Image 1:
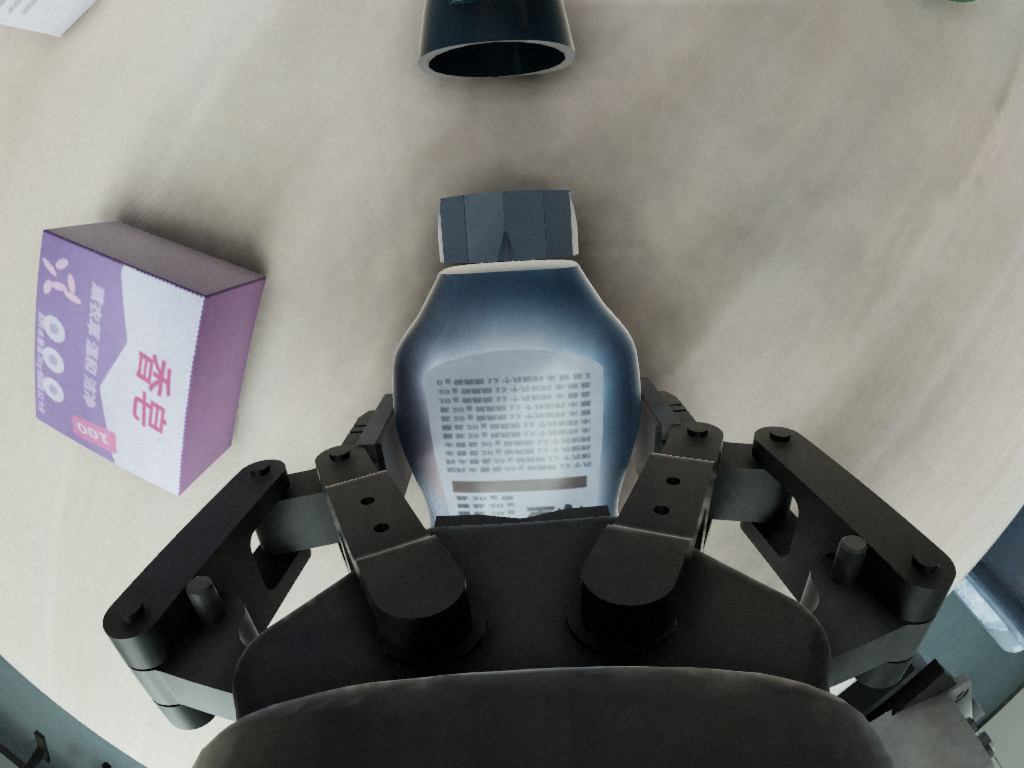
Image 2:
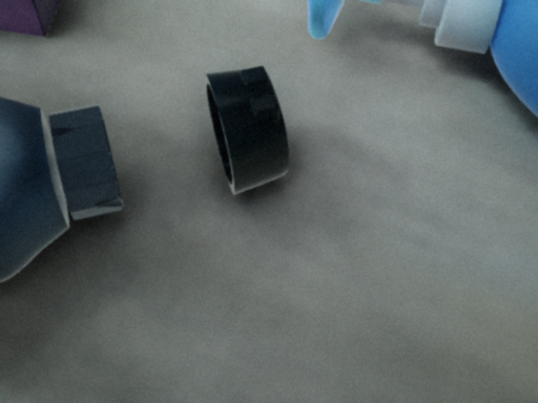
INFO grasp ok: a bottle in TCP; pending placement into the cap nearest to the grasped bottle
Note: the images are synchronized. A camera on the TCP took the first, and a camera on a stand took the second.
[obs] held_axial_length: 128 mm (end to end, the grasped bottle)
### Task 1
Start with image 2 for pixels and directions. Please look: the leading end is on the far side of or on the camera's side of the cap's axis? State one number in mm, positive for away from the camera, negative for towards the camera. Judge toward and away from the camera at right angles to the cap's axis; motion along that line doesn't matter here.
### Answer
-1.7

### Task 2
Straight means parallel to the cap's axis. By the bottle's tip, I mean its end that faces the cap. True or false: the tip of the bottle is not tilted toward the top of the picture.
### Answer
True

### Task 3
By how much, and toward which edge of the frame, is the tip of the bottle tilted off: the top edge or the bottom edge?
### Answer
2° toward the bottom edge

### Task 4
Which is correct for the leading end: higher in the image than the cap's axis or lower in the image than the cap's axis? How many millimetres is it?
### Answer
higher, 1.0 mm

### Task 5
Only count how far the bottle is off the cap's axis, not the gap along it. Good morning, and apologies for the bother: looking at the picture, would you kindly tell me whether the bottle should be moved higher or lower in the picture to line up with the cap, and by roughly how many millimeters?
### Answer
Lower, by 1.0 mm
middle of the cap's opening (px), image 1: [496, 61]
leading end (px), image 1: [505, 194]
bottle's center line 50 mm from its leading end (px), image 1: [516, 384]
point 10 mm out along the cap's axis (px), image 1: [498, 97]
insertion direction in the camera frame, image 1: [-0.06, -0.93, -0.35]
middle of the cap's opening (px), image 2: [219, 134]
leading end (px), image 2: [111, 156]
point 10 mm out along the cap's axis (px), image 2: [190, 141]
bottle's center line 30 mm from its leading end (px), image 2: [17, 175]
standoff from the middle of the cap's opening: 35.8 mm
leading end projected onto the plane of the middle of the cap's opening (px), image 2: [219, 131]
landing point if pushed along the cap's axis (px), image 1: [497, 59]
